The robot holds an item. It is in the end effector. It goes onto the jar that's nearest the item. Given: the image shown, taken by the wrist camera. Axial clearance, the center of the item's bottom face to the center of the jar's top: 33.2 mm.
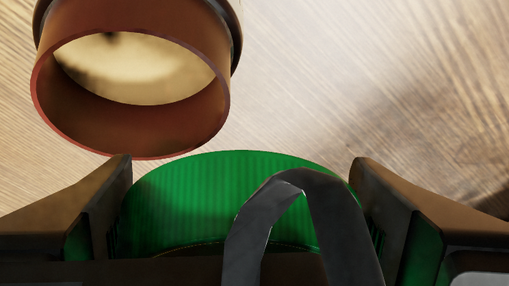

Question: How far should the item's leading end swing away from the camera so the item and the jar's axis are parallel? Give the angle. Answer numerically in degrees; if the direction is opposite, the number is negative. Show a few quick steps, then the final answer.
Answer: Leading end at [240, 220]
10 mm back along its center line: [240, 252]
If it were straight, that would be at [240, 252]
The difference has a component of 0.3 px away from the camera
At about 1.82 px/mm, that's 0.3 / 1.82 = 0.2 mm
Its rear end leans asin(0.2 / 10) = 1° that way, so its leading end points toward the camera
Answer: 1

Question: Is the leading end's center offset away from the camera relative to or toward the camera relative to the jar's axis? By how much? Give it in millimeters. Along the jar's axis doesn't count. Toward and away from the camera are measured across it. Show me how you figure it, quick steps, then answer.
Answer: Leading end at [240, 220], jar at [131, 101]
Gap along the axis ≈ 33.2 mm
Pushed straight on, it lands at [239, 129]
Its miss has a component of 22.0 px away from the camera
Scale that way ≈ 2.12 px/mm
Offset = 22.0 / 2.12 = 10.4 mm
Answer: away, 10.4 mm
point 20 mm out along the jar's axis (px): [124, 155]
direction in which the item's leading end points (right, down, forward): [0.00, -0.80, 0.60]
